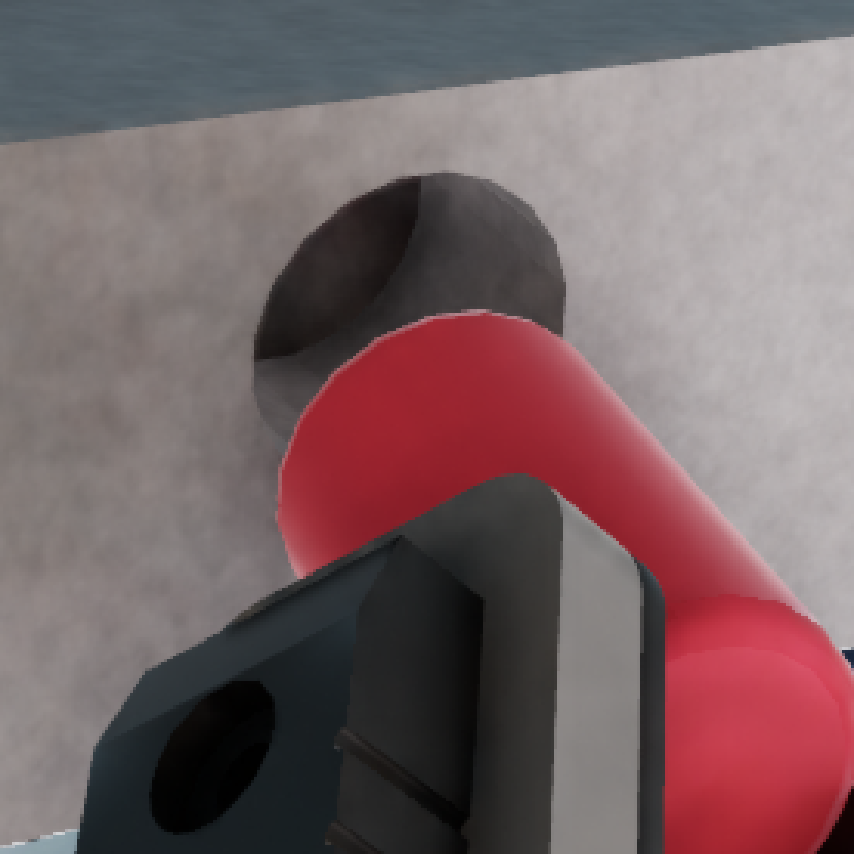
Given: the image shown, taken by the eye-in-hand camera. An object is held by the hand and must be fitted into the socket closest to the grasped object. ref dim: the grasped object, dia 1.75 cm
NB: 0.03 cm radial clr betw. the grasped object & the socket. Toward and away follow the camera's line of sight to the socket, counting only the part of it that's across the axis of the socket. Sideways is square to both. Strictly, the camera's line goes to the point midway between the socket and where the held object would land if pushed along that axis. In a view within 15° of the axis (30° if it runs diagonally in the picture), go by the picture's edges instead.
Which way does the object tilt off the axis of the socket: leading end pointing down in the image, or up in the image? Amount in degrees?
Up, 5 degrees
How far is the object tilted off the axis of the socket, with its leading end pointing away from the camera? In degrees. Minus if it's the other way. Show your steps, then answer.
If it were straight, the object would be seen about 38° from end-on
It's seen about 38° from end-on
Its tail end leans 38 - 38 = 0°
Final answer: 0
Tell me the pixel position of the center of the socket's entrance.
(412, 336)
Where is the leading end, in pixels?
(436, 459)
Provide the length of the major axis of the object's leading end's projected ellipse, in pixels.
354 px
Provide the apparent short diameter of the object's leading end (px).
278 px
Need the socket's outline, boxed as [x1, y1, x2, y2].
[252, 171, 565, 496]
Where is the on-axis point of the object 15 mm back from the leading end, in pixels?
(558, 619)
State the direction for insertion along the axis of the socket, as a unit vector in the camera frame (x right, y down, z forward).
[-0.48, -0.31, 0.82]
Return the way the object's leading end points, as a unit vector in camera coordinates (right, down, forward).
[-0.41, -0.36, 0.84]
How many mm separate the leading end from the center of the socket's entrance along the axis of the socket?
9.0 mm
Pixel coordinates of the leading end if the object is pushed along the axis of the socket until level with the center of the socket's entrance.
(358, 384)
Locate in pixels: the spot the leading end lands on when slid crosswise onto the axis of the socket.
(492, 408)
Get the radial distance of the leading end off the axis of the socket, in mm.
3.8 mm
